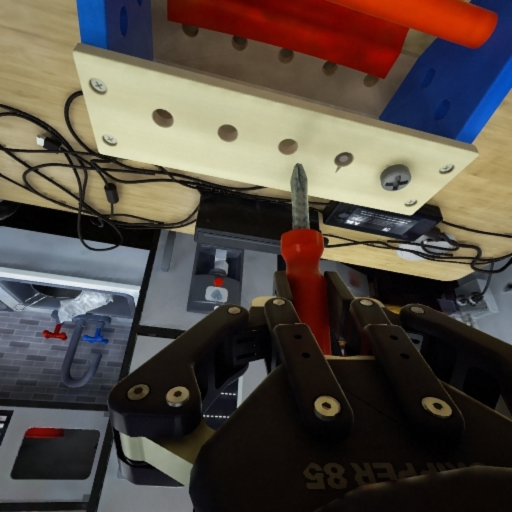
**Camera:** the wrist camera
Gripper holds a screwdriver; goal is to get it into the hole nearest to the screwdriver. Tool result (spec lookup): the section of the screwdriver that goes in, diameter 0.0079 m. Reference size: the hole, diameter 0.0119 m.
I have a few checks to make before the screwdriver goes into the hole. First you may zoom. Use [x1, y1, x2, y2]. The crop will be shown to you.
[250, 120, 350, 220]
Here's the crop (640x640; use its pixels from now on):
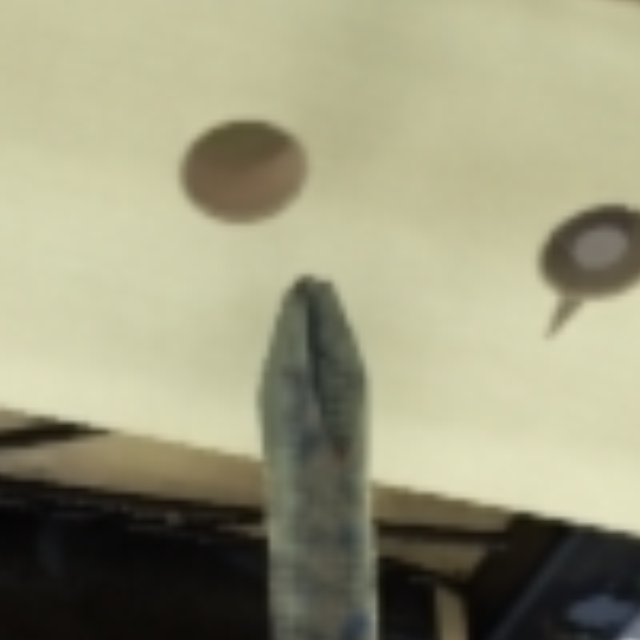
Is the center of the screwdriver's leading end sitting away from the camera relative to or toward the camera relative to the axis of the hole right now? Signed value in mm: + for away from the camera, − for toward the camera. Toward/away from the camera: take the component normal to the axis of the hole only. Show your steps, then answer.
Leading end at [309, 287], hole at [243, 173]
Gap along the axis ≈ 11.8 mm
Pushed straight in, it lands at [306, 207]
Its miss has a component of 38.4 px away from the camera
Scale that way ≈ 7.7 px/mm
Offset = 38.4 / 7.7 = 5.0 mm
=> +5.0
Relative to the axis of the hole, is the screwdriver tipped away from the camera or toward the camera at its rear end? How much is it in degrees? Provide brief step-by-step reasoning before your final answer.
Leading end at [309, 287]
30 mm back along its center line: [320, 544]
If it were straight, that would be at [319, 514]
The difference has a component of 33.3 px away from the camera
At about 6.84 px/mm, that's 33.3 / 6.84 = 4.9 mm
Its rear end leans asin(4.9 / 30) = 9° that way, so its leading end points toward the camera
=> 9 deg away
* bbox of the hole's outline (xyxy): [184, 124, 302, 219]
